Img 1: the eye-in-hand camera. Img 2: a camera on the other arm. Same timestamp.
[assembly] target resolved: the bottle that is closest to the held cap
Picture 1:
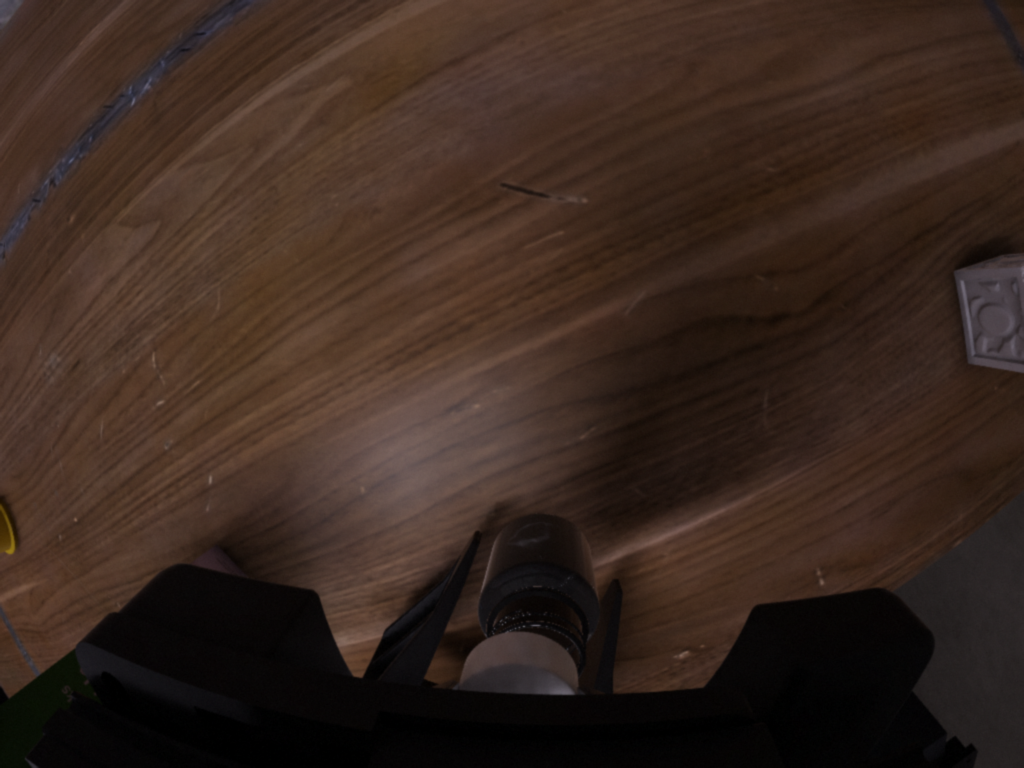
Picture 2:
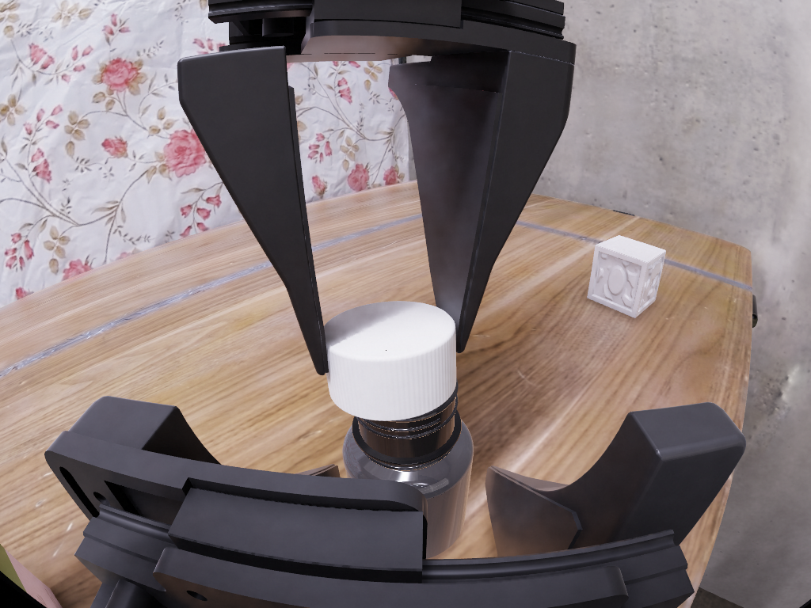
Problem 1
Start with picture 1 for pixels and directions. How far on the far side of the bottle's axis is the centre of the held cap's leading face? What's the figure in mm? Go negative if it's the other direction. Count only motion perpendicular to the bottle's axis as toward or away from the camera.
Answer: +3.9

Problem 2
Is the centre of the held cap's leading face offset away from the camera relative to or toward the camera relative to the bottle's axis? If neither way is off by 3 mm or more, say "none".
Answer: away

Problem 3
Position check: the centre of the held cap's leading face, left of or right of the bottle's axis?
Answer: left

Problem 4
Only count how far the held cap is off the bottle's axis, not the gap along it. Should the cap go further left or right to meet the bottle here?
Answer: right

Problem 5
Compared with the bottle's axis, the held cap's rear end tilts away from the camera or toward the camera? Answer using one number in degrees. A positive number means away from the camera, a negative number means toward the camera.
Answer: -6

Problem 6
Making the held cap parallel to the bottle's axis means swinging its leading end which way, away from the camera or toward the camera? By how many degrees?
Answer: 6° toward

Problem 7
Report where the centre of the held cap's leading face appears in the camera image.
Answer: (520, 677)

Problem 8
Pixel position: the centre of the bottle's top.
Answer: (535, 662)

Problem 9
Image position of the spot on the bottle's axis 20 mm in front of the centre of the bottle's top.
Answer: (533, 703)

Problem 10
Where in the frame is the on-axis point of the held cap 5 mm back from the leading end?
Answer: (519, 686)

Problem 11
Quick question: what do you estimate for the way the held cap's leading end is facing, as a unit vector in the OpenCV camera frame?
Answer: [0.07, -0.03, 1.00]

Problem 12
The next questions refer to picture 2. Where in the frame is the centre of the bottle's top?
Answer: (404, 381)

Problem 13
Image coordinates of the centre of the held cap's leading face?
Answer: (392, 382)

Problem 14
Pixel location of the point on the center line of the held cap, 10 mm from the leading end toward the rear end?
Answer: (389, 352)

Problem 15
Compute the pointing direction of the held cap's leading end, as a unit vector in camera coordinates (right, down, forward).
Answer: [0.06, 0.93, 0.36]

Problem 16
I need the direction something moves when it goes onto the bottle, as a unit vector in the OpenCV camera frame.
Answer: [0.04, 0.89, 0.45]

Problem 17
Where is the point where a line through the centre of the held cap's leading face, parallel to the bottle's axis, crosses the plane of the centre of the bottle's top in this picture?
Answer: (393, 392)

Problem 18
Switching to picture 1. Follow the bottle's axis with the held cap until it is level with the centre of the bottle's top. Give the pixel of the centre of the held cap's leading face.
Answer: (520, 670)

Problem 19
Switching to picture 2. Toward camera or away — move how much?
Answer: 4.9 mm away from the camera.

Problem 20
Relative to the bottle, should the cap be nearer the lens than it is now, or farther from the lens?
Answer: Farther

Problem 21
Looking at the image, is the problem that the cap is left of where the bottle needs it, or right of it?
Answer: It's left of it.

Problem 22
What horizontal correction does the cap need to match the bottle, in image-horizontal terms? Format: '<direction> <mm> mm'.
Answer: right 3.6 mm
